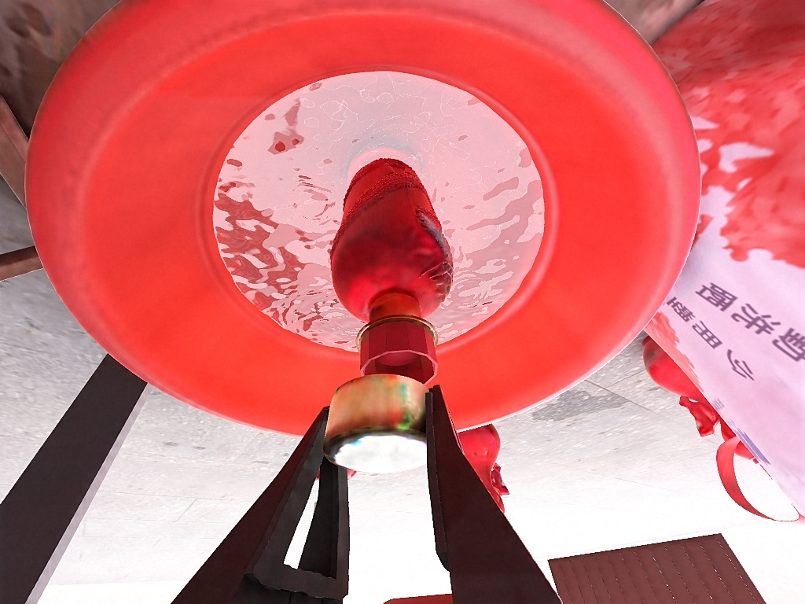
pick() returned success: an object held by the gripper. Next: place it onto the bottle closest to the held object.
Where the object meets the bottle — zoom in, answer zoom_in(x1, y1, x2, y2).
zoom_in(260, 260, 500, 500)
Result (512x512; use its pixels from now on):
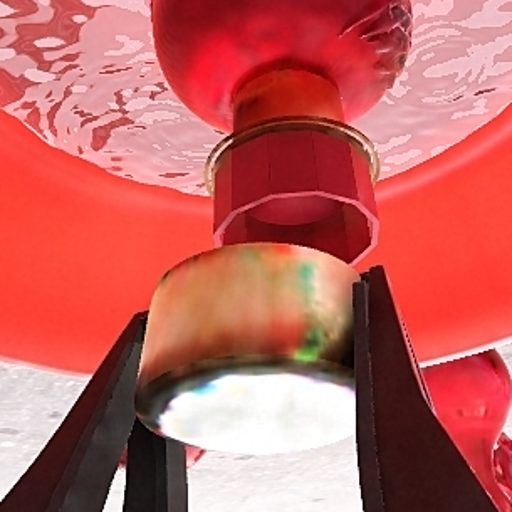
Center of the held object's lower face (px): (261, 302)
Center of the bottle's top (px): (297, 240)
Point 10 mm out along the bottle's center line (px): (300, 278)
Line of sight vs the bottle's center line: 59°
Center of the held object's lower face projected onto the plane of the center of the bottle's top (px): (258, 226)
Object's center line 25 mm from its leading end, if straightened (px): (265, 429)
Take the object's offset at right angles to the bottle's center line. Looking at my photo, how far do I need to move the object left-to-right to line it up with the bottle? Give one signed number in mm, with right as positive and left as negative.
+8.8 mm
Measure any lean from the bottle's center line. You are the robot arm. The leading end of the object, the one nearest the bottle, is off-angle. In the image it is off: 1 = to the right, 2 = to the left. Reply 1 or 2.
1
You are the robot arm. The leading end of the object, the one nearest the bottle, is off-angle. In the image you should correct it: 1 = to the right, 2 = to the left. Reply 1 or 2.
2
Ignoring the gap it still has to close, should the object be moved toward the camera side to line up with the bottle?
No
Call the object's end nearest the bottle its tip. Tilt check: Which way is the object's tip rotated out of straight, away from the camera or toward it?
The tip is rotated 3° away from the camera.
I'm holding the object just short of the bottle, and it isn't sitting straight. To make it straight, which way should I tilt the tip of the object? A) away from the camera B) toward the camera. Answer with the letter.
B
